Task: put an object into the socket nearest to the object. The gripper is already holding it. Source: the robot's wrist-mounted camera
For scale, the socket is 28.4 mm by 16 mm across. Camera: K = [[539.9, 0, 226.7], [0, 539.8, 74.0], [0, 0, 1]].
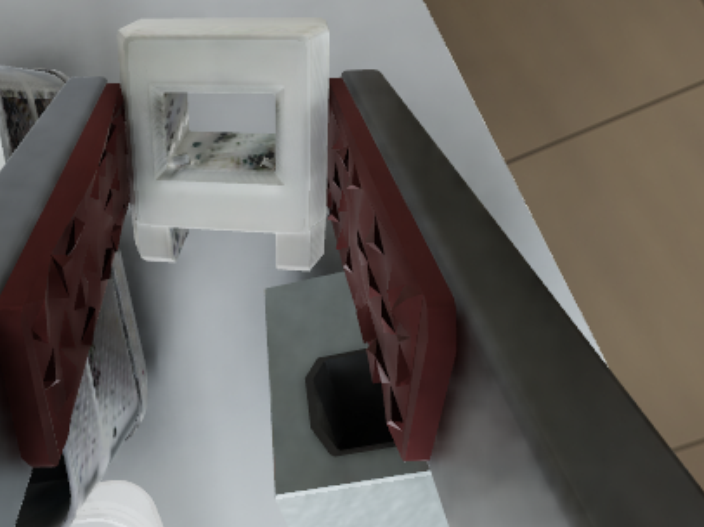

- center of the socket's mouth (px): (398, 389)
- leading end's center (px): (229, 250)
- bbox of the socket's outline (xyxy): [313, 337, 493, 449]
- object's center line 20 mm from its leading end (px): (225, 119)
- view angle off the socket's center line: 34 degrees
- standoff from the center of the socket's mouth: 37.5 mm
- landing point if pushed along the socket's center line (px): (294, 412)
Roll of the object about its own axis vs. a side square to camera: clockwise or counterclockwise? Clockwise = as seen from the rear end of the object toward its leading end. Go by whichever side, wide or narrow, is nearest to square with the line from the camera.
clockwise
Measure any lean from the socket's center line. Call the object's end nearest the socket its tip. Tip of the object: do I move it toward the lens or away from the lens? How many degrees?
Away from the lens, 8°
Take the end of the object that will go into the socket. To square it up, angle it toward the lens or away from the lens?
Away from the lens
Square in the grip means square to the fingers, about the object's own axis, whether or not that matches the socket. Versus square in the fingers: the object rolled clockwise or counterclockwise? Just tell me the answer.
clockwise
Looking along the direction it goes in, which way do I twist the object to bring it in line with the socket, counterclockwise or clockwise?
Twist it 6° counterclockwise.
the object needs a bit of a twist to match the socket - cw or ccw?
ccw
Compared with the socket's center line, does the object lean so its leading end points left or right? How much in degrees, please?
17 degrees left
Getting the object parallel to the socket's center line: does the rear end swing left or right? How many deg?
17 degrees left
